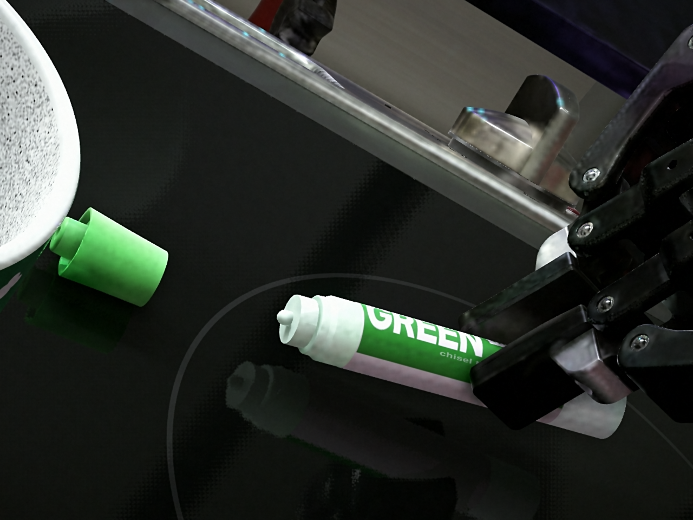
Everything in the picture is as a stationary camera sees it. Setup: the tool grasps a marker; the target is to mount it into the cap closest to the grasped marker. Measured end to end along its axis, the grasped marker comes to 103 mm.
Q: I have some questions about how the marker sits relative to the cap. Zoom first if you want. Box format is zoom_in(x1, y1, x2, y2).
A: zoom_in(60, 120, 460, 520)
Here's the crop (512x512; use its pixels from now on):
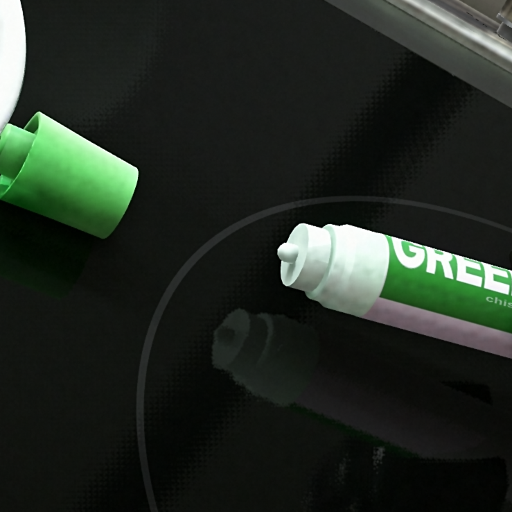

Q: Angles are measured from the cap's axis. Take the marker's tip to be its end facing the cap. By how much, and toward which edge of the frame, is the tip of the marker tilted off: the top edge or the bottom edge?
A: 10° toward the bottom edge

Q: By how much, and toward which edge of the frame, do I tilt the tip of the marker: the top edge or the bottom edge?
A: 10° toward the top edge

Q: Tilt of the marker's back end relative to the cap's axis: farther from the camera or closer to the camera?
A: Farther

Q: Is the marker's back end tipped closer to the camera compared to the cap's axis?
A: No

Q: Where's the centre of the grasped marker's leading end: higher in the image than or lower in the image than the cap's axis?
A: Higher

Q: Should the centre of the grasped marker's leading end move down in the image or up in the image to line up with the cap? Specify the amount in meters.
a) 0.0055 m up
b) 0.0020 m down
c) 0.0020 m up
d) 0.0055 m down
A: d

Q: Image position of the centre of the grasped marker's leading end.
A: (278, 250)

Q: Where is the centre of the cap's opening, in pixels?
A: (119, 203)

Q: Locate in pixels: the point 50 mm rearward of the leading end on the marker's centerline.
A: (490, 308)

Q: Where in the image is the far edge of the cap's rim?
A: (112, 199)

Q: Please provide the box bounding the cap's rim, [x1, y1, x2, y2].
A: [102, 171, 136, 235]

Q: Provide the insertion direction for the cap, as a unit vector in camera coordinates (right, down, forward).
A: [-0.85, -0.42, -0.30]

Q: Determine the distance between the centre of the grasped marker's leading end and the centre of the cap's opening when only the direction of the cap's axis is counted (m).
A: 0.0346 m

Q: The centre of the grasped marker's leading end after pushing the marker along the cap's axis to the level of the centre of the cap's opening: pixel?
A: (130, 178)
